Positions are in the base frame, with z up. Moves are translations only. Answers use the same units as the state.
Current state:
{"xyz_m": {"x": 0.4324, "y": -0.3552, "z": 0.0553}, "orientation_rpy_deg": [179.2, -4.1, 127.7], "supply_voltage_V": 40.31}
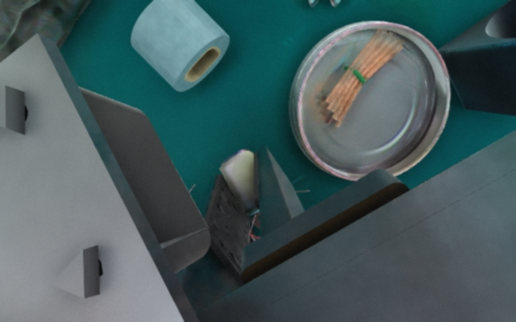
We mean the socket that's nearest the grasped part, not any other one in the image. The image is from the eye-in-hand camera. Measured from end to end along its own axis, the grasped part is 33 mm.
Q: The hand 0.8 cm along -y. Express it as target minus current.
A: {"x": 0.0000, "y": -0.0080, "z": 0.0000}
